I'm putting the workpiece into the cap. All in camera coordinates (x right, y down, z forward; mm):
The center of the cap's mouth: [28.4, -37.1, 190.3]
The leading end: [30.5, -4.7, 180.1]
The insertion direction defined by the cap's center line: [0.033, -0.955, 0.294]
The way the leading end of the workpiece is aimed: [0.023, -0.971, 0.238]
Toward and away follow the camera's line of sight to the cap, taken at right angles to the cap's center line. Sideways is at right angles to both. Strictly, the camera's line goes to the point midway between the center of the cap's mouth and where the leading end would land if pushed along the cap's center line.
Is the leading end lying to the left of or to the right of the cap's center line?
right

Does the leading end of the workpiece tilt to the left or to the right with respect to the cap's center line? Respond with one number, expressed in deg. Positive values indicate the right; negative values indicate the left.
0

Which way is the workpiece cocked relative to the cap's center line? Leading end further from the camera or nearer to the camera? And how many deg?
nearer, 3°
